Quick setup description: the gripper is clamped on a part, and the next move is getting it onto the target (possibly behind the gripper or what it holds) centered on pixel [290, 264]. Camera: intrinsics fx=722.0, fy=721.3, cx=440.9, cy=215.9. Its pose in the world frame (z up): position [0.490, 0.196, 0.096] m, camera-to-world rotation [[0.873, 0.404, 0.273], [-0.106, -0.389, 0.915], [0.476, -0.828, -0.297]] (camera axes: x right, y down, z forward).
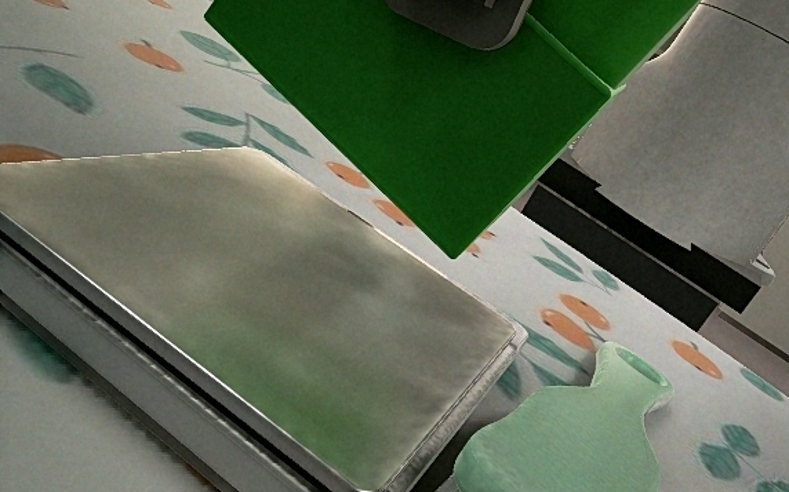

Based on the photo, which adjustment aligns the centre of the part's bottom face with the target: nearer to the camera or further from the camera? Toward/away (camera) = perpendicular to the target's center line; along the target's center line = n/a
Further
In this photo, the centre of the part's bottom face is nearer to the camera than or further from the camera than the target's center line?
Nearer
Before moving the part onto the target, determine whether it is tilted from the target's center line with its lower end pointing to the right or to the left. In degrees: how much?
12° left
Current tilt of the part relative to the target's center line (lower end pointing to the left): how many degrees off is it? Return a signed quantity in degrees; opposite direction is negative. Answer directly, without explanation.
12
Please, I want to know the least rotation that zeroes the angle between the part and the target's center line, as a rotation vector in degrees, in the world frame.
[-6, -11, 0]
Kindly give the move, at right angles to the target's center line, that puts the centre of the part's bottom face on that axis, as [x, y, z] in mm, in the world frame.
[-4.2, 2.1, 0.0]
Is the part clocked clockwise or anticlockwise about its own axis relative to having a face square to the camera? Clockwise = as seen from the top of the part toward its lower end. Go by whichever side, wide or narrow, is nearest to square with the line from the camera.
Clockwise
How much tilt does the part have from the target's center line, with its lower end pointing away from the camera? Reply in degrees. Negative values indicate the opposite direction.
4
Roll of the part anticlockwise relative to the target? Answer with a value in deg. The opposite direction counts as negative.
4
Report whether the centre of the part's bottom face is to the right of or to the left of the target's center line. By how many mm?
4.5 mm right
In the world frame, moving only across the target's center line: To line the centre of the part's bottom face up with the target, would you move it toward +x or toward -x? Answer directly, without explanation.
-x
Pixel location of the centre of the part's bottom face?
(386, 124)
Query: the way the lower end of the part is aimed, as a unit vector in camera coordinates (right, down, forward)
[-0.64, 0.69, 0.33]
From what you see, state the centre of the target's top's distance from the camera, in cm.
17.2 cm
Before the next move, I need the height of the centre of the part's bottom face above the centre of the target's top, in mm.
40.6
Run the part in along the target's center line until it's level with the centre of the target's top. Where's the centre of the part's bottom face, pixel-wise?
(307, 275)
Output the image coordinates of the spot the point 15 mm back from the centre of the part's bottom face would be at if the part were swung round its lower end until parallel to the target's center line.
(418, 62)
